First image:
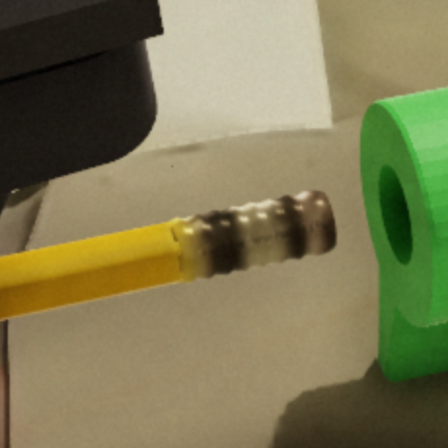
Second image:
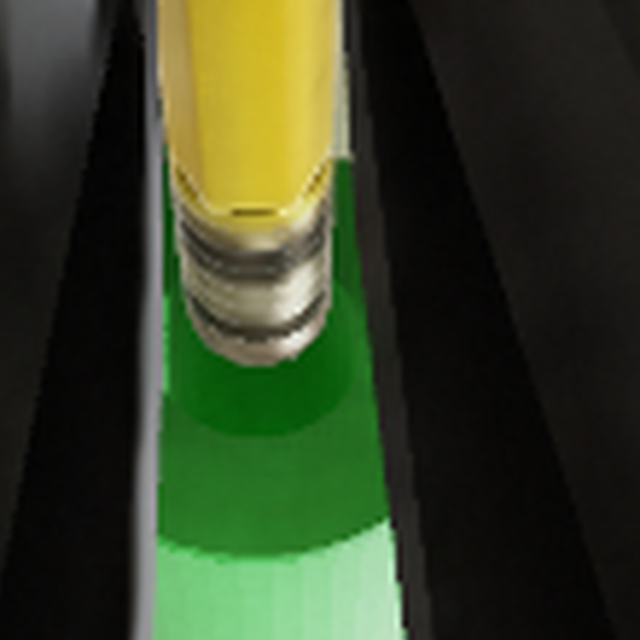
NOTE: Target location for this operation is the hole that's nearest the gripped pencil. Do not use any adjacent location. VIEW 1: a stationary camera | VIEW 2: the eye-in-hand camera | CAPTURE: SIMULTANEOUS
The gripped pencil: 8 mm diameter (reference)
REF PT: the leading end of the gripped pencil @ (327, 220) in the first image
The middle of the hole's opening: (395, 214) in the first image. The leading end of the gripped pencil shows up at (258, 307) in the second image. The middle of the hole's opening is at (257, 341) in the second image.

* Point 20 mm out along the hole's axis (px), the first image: (235, 247)
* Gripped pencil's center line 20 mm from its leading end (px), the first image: (164, 254)
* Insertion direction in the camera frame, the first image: [0.93, -0.19, 0.31]
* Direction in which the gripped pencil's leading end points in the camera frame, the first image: [0.93, -0.20, 0.31]
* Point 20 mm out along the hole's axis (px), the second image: (251, 192)
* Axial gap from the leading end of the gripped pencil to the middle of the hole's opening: 8.7 mm
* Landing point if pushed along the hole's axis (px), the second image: (260, 364)
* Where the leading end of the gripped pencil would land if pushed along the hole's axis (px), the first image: (396, 206)

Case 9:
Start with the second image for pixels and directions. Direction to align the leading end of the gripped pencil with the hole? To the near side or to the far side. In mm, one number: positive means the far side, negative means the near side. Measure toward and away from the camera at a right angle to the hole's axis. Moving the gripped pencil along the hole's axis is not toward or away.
1.5
